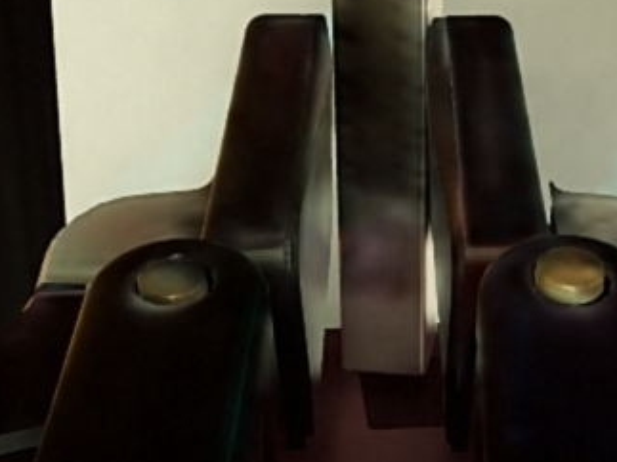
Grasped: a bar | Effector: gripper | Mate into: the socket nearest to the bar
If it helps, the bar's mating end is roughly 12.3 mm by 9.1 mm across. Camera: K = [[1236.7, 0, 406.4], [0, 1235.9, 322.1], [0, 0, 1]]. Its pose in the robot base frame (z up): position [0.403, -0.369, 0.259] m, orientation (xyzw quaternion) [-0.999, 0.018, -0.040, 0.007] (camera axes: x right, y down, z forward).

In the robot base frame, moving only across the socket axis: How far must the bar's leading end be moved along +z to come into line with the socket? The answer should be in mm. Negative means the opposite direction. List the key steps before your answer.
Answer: Move right ≈ 3.1 mm, along [1.00, -0.04, 0.08]
Move to the far side ≈ -6.0 mm, along [0.09, 0.45, -0.89]
z: 3.1 × 0.08 + -6.0 × -0.89 = 5.6 mm
Answer: 5.6
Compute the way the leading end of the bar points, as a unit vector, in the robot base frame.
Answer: [0.00, -0.89, -0.45]
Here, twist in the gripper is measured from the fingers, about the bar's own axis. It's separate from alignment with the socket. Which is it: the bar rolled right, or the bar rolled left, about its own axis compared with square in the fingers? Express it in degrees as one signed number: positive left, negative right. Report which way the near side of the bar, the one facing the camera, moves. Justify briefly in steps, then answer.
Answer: Across its leading end, its midline runs from (349, 350) to (431, 355)
Square in the fingers, that would run from (349, 352) to (432, 352)
So it's rolled about 8° left
Answer: 8
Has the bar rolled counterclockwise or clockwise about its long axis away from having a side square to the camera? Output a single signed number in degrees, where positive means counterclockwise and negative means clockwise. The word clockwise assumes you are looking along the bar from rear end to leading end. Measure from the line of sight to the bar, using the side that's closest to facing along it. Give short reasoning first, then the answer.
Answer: Across its leading end, its midline runs from (349, 350) to (431, 355)
Square to the camera, that would run from (349, 352) to (432, 352)
So it's rolled about 8° clockwise
Answer: -8
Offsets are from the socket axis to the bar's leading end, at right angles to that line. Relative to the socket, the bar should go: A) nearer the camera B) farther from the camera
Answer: A
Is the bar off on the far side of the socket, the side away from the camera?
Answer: Yes
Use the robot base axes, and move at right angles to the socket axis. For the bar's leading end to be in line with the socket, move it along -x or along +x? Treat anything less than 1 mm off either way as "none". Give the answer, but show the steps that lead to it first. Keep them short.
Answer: Move right ≈ 3.1 mm, along [1.00, -0.04, 0.08]
Move to the far side ≈ -6.0 mm, along [0.09, 0.45, -0.89]
x: 3.1 × 1.0 + -6.0 × 0.09 = 2.6 mm
Answer: +x
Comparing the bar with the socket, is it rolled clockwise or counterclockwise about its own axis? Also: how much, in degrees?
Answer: Clockwise, 14 degrees
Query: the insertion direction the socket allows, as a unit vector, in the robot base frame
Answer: [0.00, -0.89, -0.45]
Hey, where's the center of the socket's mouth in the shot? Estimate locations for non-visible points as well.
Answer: (419, 390)
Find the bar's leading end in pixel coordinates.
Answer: (390, 352)
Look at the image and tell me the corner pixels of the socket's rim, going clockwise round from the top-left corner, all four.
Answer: (356, 359), (464, 354), (487, 424), (368, 431)
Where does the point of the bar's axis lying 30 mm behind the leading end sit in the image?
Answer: (389, 84)
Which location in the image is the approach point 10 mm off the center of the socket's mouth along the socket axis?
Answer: (419, 305)
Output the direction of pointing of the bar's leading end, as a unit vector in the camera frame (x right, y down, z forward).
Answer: [0.00, 0.90, 0.44]
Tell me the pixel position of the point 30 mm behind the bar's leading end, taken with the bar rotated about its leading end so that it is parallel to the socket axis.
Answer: (389, 84)
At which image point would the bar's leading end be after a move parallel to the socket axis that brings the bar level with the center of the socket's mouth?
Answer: (390, 363)
